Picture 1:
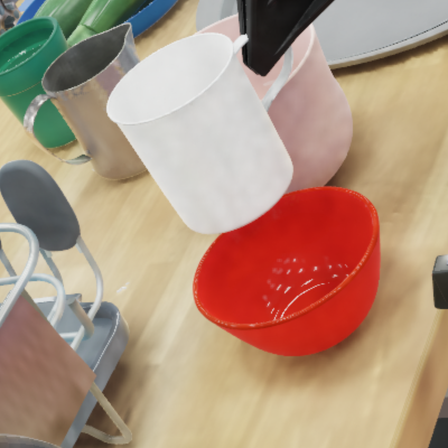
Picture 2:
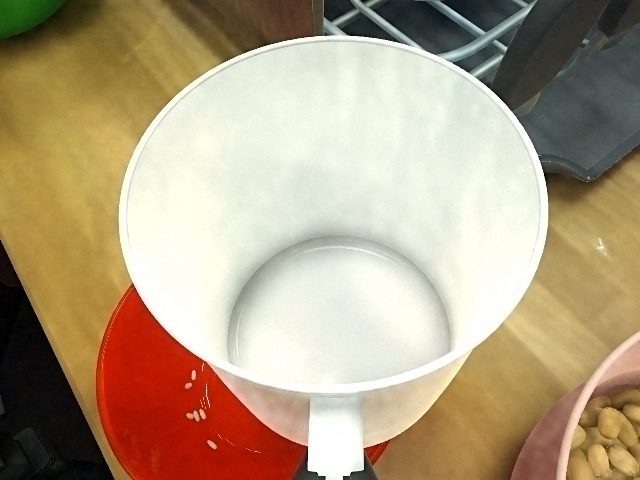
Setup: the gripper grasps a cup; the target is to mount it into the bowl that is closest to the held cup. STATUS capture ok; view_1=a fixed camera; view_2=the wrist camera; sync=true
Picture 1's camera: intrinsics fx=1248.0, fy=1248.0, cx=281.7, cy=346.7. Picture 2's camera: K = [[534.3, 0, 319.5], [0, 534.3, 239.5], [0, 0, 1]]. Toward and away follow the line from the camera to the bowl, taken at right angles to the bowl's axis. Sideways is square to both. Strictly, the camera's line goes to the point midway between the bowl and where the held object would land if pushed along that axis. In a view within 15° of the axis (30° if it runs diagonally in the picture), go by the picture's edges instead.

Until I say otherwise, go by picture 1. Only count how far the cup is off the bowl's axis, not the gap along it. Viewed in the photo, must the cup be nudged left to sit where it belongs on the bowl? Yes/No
No
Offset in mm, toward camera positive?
-31 mm
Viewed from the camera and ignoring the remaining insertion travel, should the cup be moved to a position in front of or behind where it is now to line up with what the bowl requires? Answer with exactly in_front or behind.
in_front
